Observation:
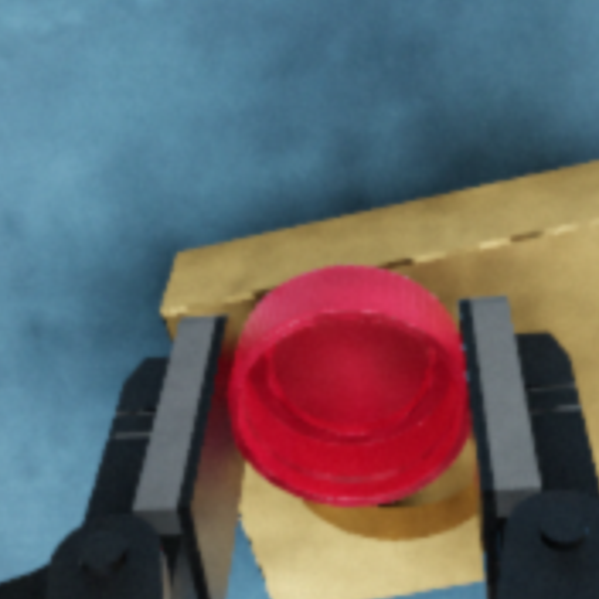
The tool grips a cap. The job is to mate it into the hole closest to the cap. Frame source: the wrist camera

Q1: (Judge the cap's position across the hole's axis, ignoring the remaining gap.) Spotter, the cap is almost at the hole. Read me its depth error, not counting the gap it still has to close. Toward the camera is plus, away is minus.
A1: +23.3 mm
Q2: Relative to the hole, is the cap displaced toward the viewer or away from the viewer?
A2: Toward the viewer
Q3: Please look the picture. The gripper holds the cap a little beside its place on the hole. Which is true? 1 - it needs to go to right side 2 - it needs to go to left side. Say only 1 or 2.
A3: 1
